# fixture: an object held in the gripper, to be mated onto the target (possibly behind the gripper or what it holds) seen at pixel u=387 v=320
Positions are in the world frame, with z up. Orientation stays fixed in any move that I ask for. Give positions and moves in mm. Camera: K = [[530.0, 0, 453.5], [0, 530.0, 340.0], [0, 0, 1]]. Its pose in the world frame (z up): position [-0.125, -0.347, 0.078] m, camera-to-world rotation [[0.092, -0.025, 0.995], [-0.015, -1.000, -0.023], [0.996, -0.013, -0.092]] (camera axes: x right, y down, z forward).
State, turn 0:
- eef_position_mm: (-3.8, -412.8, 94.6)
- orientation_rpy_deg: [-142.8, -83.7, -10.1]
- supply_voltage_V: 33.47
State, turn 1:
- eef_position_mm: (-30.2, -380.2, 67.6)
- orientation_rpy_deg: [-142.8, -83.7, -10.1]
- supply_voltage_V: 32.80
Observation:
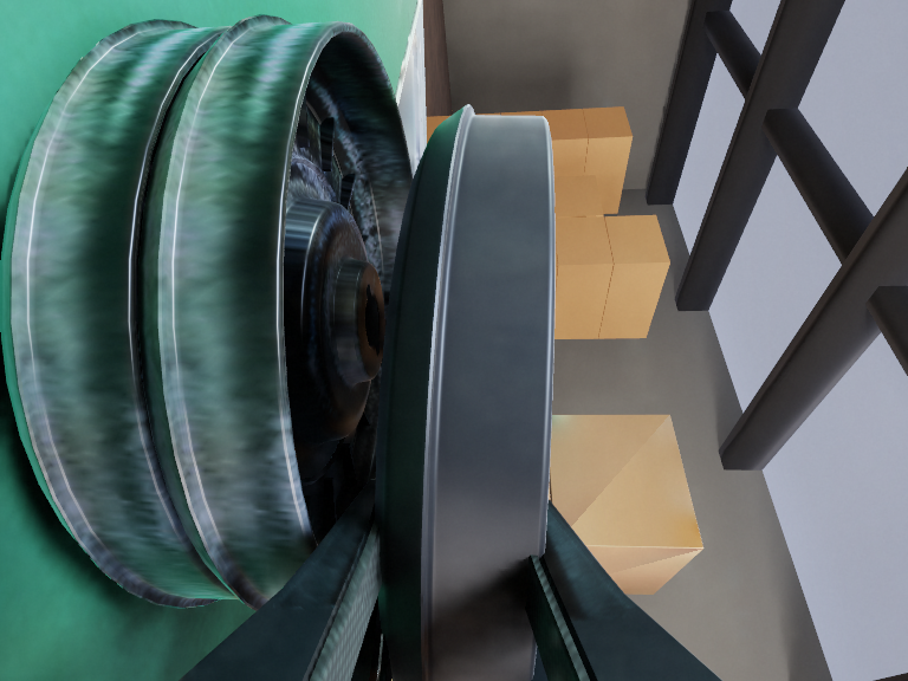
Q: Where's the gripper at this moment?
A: (-30.2, -380.2, 67.6)

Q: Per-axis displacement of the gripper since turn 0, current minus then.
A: (-26.4, 32.6, -27.0)
